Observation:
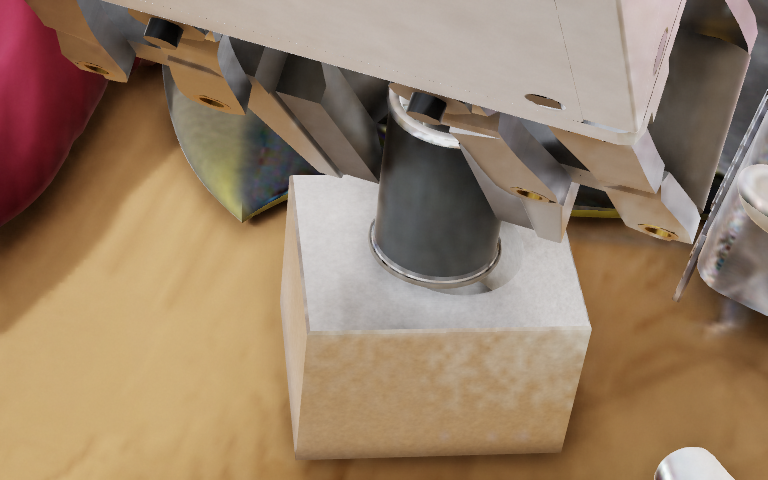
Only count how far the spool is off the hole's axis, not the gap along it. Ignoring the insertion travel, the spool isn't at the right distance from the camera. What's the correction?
Move it farther from the camera.
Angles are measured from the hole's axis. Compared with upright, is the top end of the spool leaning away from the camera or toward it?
away
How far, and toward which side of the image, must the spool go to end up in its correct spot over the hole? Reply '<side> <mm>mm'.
right 4mm
